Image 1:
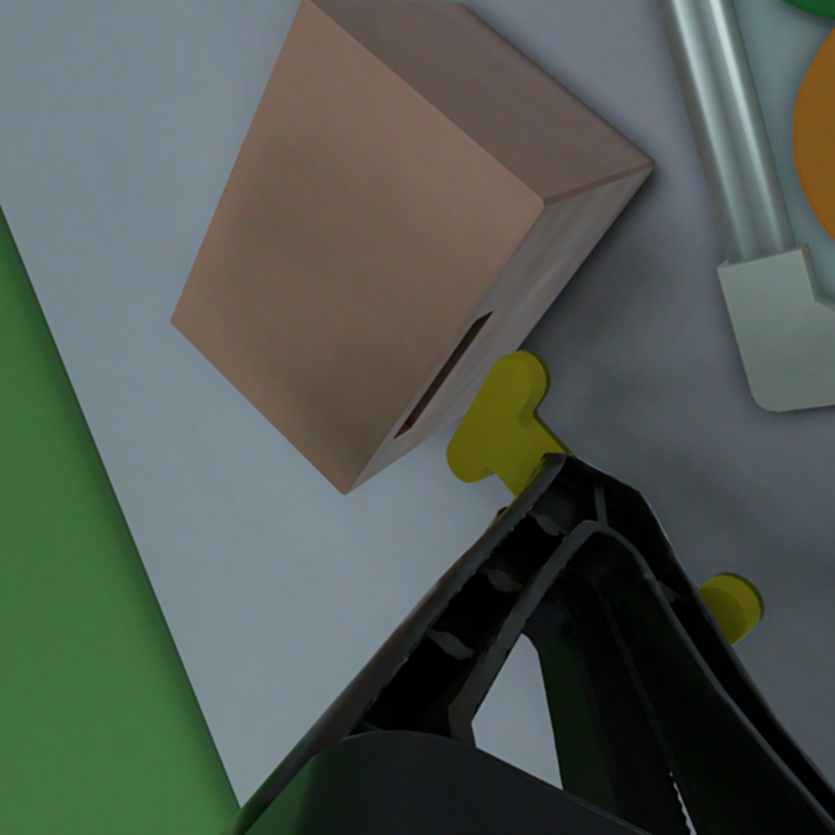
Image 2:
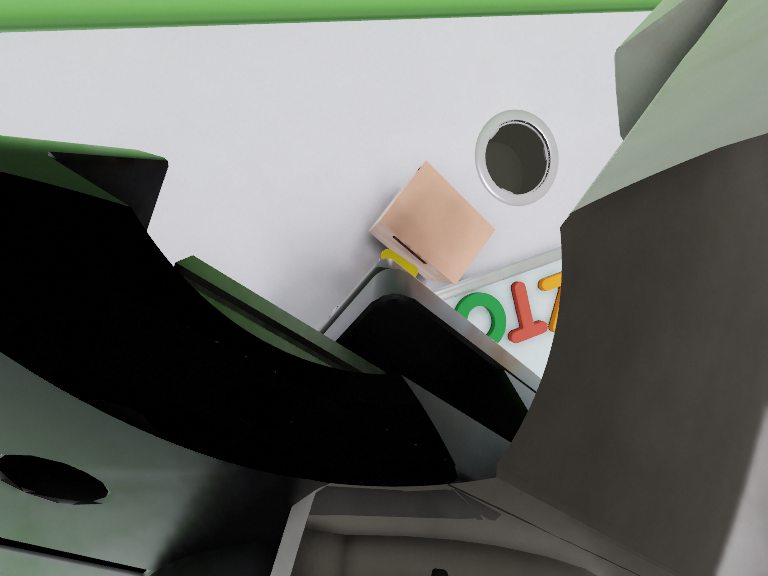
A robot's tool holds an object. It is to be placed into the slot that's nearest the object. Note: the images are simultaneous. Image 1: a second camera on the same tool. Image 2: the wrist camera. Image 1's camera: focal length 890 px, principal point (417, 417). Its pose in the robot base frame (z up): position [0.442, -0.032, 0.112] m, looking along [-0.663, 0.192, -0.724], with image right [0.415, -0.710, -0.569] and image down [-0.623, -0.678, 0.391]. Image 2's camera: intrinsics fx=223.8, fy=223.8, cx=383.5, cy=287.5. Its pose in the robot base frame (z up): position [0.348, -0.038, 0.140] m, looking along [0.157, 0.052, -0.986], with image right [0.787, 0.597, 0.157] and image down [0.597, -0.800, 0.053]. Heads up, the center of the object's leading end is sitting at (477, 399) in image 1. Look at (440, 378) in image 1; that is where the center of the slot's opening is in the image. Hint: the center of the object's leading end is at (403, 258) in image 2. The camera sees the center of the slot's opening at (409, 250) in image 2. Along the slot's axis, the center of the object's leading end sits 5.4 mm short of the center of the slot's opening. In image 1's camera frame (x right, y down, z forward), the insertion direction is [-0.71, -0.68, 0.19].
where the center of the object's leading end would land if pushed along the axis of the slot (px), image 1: (448, 373)
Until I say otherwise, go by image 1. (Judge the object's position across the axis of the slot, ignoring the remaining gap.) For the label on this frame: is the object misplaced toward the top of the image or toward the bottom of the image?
Top
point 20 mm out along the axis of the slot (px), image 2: (388, 279)
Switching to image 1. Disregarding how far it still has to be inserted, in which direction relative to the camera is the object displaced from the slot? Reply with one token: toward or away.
away
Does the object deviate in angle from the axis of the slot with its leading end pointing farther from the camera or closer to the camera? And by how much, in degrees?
farther, 10°
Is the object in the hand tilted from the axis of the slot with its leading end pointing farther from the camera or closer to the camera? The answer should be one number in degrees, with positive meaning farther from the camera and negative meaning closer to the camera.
10
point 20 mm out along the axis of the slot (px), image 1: (549, 479)
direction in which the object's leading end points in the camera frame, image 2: [0.52, -0.82, 0.23]
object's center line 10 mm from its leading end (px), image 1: (524, 452)
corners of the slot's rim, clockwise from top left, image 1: (475, 319), (494, 309), (410, 428), (390, 441)
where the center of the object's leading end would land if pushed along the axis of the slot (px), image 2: (408, 250)
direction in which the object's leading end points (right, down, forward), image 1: [-0.60, -0.71, 0.36]
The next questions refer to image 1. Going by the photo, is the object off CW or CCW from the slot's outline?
It's off 7° CCW.
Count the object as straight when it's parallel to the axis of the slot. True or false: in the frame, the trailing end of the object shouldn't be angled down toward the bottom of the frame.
True
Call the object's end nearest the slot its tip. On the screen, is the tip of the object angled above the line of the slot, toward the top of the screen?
Yes
